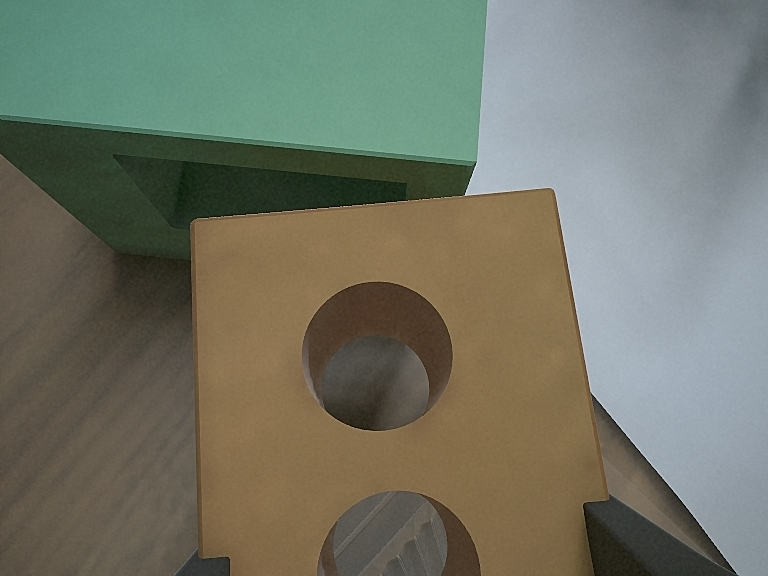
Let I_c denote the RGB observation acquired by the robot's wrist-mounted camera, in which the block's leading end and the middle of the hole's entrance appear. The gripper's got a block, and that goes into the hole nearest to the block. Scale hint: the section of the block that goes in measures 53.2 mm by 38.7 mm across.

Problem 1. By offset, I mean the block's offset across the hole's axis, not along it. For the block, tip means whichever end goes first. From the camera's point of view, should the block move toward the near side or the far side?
Toward the far side.

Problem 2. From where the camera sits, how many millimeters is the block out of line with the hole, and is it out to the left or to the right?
19.0 mm, to the right

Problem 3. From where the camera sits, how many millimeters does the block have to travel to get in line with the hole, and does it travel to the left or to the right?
19.0 mm, to the left

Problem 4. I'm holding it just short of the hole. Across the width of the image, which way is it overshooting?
To the right.

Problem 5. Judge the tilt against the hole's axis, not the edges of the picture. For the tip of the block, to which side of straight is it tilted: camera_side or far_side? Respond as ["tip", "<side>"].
["tip", "far_side"]

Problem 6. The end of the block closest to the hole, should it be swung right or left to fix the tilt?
It should be swung right.

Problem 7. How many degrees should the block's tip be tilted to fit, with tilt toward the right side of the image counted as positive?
11.0°
